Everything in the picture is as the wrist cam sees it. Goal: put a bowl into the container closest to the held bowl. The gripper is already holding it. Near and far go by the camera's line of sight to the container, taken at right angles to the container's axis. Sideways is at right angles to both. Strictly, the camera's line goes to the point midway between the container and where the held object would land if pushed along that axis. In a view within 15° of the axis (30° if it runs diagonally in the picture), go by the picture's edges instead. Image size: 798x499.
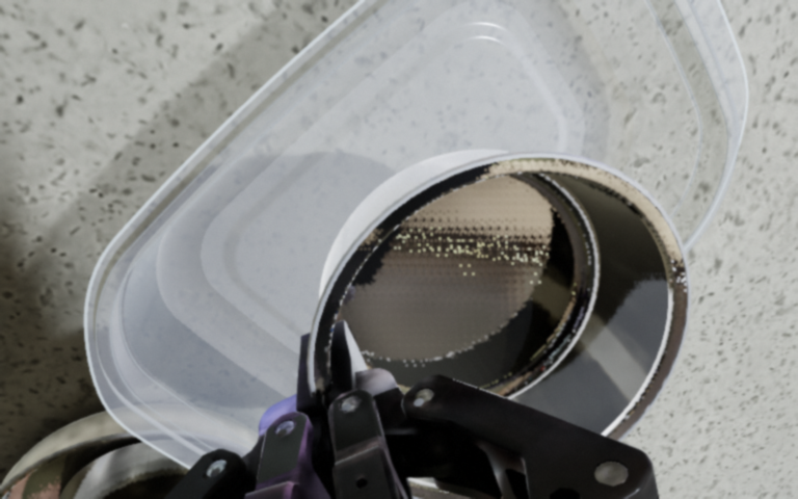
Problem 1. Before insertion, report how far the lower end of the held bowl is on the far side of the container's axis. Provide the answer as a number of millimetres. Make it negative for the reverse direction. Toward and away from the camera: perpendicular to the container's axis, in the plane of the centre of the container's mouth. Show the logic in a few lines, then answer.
Leading end at [461, 286], container at [441, 257]
Gap along the axis ≈ 8.2 mm
Pushed straight in, it lands at [452, 274]
Its miss has a component of 20.3 px to the far side
Scale that way ≈ 2.38 px/mm
Offset = 20.3 / 2.38 = 8.5 mm
So: 8.5
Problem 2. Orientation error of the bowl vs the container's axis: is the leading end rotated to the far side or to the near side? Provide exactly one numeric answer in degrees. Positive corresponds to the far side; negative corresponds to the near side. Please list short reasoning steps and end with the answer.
If it were straight, the bowl would be seen about 37° from end-on
It's seen about 31° from end-on
Its rear end leans 37 - 31 = 6° to the near side, so its leading end points to the far side
So: 6
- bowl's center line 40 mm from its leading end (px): [506, 344]
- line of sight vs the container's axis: 34°
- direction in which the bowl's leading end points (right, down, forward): [-0.23, -0.36, 0.91]
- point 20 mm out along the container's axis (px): [462, 287]
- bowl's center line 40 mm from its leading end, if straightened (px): [510, 357]
